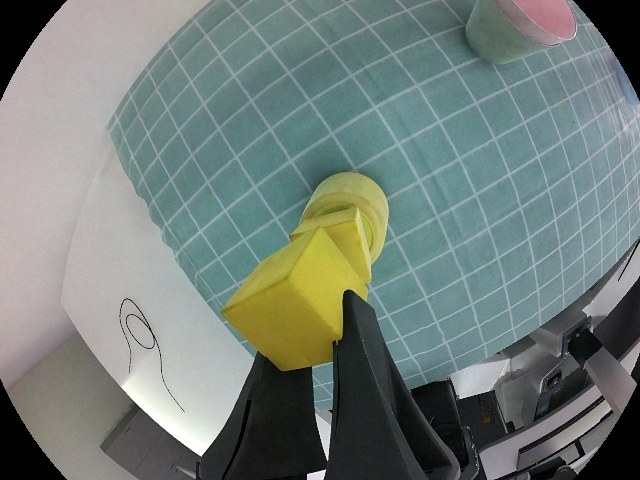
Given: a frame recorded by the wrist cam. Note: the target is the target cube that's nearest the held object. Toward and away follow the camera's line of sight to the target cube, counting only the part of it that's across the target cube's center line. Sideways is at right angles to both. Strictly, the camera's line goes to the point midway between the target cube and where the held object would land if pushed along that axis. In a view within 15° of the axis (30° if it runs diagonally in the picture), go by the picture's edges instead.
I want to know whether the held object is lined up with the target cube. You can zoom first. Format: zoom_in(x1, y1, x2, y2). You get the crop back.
zoom_in(250, 160, 450, 360)
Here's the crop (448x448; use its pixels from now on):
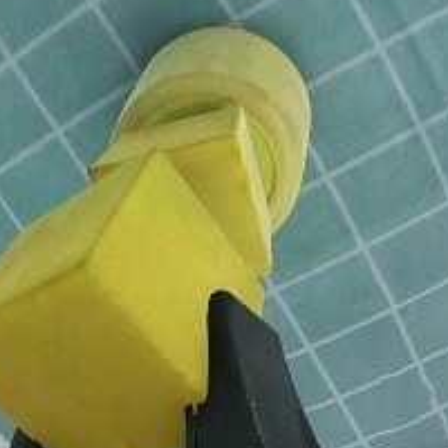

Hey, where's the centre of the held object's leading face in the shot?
(140, 258)

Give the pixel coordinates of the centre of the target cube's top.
(180, 224)

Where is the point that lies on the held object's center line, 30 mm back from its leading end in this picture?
(86, 372)

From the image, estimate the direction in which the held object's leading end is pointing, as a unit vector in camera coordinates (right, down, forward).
[0.24, -0.44, 0.86]

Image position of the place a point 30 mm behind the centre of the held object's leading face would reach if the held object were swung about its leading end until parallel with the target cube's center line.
(96, 351)

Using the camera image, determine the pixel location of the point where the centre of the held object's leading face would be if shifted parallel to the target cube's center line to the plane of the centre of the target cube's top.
(159, 217)

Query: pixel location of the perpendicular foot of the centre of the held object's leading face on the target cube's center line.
(164, 266)

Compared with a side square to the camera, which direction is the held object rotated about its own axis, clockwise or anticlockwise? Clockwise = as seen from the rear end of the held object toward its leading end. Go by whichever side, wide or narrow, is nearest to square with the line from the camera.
Clockwise

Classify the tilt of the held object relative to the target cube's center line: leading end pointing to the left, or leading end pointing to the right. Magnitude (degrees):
0°

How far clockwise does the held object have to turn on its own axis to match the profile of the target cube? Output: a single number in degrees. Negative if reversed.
18

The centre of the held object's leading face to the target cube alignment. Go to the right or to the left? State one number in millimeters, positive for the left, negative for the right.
-4.7

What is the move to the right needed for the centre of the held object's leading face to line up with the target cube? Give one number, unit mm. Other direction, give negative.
4.7

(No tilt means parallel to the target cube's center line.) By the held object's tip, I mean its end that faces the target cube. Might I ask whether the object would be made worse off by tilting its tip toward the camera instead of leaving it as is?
Yes

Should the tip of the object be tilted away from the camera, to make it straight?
Yes

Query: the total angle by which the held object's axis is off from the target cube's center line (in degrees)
9°
